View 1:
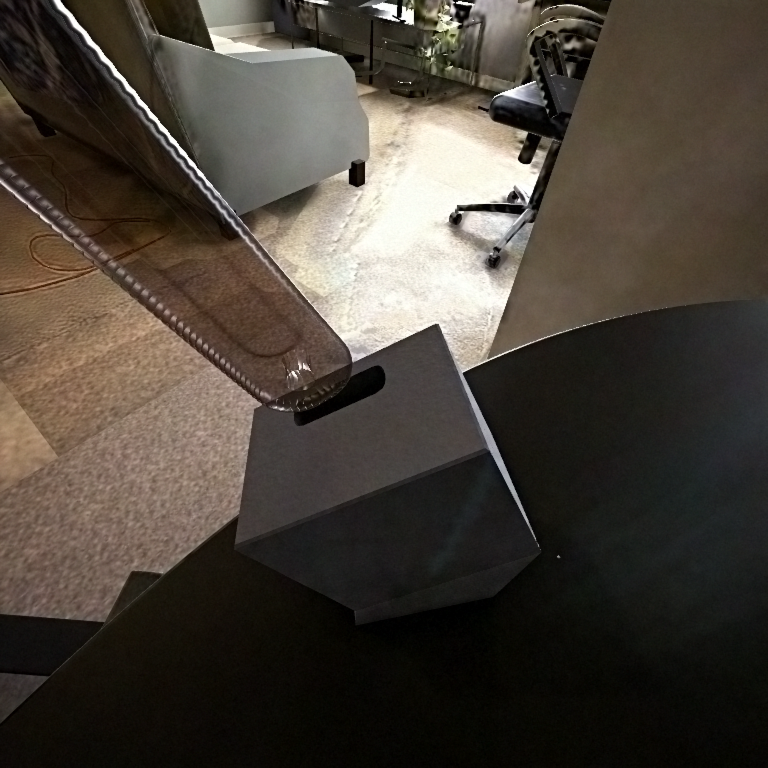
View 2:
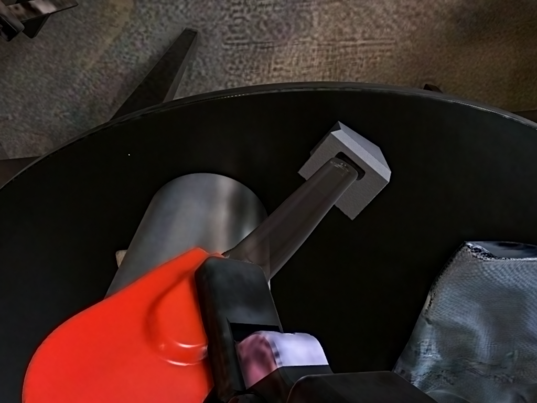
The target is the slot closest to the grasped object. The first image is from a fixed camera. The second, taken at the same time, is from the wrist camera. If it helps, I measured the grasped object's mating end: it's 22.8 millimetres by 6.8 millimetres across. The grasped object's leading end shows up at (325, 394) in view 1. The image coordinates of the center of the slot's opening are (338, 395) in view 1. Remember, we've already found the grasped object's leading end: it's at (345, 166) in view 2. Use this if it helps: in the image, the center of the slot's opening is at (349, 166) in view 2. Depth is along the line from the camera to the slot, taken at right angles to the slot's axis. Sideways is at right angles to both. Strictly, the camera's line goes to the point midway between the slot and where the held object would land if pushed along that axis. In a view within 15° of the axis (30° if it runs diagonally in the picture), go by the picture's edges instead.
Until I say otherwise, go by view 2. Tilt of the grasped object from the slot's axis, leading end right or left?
Right

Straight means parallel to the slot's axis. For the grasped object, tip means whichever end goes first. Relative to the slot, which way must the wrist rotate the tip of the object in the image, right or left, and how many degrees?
Left, 4 degrees

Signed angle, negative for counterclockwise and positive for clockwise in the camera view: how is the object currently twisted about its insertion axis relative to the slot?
-7°

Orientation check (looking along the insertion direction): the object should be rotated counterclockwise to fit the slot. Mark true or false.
False

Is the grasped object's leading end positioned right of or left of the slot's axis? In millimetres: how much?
Left, 2 mm

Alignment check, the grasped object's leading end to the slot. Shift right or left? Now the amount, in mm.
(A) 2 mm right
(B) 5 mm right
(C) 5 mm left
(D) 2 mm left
A

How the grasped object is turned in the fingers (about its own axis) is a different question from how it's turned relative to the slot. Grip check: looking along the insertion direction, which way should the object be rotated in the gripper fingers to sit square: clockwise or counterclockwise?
Clockwise

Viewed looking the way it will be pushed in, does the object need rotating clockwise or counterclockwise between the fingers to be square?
clockwise

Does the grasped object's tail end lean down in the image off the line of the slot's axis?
Yes

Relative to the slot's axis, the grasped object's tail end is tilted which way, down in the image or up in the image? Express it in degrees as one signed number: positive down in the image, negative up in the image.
5

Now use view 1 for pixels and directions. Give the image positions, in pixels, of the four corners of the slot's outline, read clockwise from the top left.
(294, 402), (382, 361), (387, 388), (293, 430)

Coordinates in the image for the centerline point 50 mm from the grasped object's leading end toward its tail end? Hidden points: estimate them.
(140, 210)

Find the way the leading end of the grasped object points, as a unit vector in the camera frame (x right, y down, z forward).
[0.42, 0.54, 0.73]

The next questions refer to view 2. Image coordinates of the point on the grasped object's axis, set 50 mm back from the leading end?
(328, 183)

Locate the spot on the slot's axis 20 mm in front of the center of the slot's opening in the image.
(345, 169)

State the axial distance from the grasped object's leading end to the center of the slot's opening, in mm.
3 mm

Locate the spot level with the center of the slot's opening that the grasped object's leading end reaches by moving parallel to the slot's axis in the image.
(346, 166)

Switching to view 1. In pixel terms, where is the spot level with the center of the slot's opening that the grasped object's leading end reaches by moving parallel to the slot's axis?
(332, 402)
